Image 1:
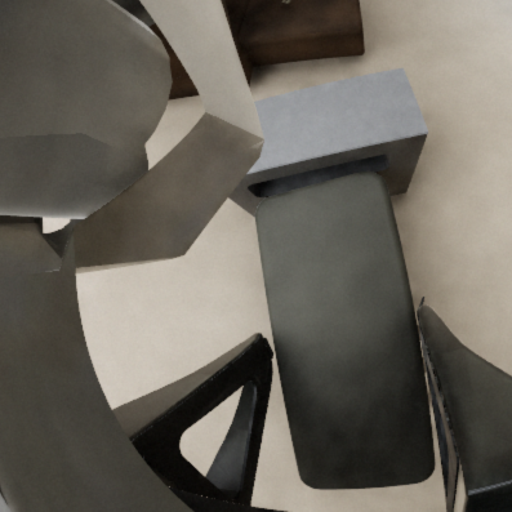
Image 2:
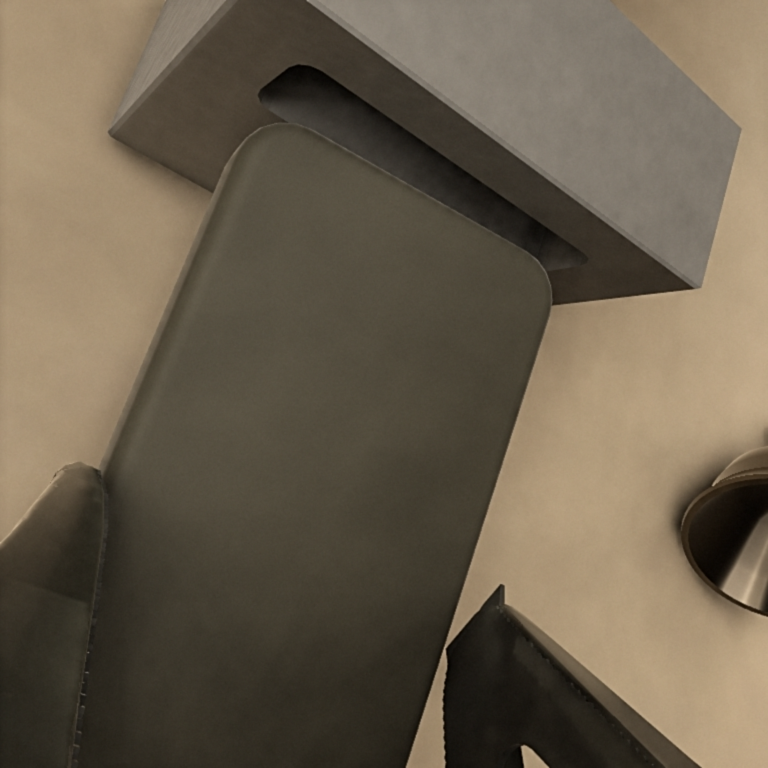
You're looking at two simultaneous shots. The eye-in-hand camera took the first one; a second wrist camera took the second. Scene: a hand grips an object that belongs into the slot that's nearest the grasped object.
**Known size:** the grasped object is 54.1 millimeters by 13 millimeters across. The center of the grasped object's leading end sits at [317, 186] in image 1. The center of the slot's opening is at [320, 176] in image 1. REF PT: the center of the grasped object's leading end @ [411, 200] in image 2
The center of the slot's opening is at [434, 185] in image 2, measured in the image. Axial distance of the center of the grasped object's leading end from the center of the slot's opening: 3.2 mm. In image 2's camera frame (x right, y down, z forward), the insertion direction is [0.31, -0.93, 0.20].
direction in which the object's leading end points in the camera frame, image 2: [0.33, -0.93, 0.19]
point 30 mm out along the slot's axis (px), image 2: [373, 366]

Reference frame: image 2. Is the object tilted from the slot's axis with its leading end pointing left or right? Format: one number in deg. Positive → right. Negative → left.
1

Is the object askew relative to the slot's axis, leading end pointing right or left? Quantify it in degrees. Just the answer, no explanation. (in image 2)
right, 1 deg
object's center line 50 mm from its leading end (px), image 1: [340, 312]
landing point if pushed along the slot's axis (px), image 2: [418, 181]
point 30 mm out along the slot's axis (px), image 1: [334, 250]
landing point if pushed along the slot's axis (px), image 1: [316, 179]

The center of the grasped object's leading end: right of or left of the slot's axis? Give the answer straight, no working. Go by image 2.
left

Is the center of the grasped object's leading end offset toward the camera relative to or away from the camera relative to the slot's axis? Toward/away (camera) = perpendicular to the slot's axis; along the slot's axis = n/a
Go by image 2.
away

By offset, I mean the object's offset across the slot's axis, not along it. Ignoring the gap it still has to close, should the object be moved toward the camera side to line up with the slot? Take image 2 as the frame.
Yes
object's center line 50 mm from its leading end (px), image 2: [297, 512]
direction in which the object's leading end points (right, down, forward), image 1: [-0.16, -0.94, 0.29]

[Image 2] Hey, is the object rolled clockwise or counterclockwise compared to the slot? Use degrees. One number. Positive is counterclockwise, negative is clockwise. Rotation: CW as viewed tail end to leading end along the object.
8

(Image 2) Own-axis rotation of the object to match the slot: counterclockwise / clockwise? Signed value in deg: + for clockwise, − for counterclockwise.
8

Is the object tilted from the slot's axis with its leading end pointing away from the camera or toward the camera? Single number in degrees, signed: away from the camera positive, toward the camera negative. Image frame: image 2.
-1

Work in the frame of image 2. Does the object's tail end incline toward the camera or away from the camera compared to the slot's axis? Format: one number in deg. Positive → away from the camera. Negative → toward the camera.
1

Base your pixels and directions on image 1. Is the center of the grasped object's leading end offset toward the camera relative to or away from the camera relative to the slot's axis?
away

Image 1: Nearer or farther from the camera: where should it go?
nearer

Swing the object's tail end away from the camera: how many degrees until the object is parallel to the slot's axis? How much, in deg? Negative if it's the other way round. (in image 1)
-1

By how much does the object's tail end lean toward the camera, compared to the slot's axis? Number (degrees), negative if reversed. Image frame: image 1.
-1
